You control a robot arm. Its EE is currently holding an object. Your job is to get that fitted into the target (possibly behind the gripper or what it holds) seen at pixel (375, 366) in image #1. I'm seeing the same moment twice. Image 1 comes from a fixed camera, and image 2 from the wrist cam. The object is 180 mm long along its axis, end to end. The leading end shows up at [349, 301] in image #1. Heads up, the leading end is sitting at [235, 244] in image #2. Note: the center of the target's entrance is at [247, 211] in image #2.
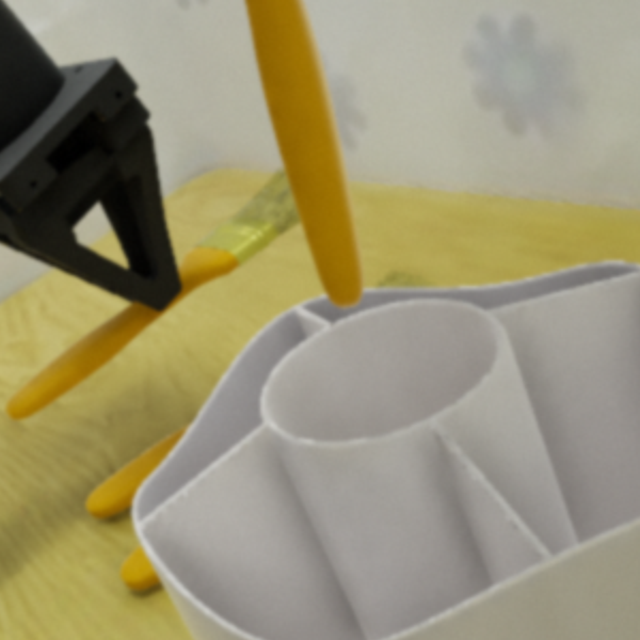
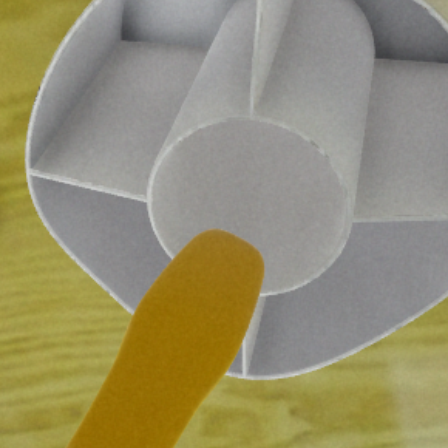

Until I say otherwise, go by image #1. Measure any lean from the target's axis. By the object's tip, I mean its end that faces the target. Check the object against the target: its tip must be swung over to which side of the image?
Right
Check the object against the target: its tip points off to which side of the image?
Left
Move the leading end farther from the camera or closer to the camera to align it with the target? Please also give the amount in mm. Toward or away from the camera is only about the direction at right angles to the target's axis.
0.3 mm closer
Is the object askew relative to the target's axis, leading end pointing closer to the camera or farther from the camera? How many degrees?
5.5° closer
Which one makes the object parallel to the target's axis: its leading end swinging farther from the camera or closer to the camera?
Farther
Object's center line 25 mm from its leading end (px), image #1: [320, 186]
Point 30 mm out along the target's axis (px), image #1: [326, 245]
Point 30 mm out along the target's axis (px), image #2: [227, 276]
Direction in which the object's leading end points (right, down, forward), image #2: [0.28, -0.44, 0.85]
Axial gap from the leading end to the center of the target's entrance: 16.4 mm
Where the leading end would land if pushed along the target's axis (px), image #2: [246, 210]
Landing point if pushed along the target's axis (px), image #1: [375, 366]
